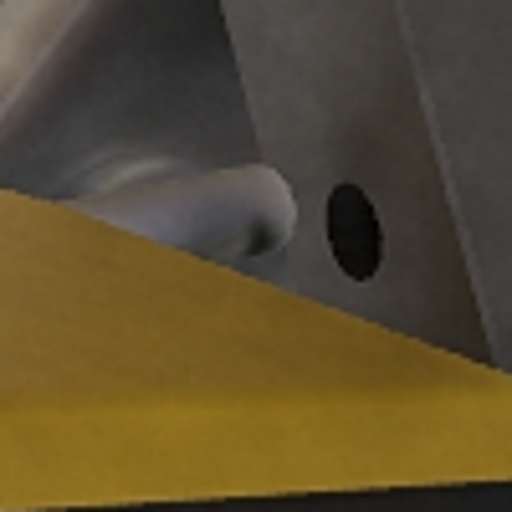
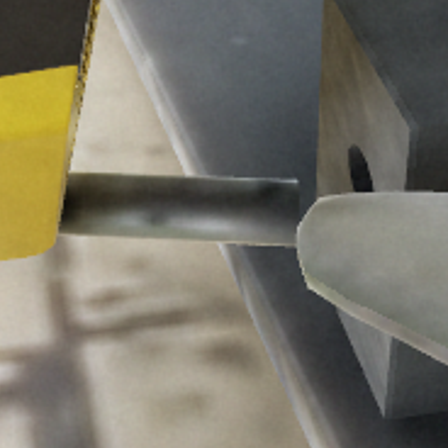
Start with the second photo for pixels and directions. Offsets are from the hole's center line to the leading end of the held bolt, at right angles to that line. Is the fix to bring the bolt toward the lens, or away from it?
Toward the lens, 1.7 mm.

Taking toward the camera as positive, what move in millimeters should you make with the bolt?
1.7 mm

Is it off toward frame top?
No

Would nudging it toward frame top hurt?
No

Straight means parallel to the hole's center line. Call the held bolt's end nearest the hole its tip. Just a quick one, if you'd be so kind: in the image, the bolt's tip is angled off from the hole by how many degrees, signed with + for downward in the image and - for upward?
+12°

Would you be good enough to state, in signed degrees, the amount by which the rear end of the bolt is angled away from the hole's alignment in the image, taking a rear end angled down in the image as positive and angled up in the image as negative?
-12°

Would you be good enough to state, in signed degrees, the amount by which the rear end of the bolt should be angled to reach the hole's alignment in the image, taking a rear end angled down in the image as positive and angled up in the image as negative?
+12°

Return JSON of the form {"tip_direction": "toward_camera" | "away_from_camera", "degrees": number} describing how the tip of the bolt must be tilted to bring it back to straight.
{"tip_direction": "away_from_camera", "degrees": 9}

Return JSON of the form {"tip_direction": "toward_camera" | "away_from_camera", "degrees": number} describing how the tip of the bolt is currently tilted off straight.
{"tip_direction": "toward_camera", "degrees": 9}

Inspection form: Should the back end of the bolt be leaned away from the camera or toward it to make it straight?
The back end should be leaned 9° toward the camera.
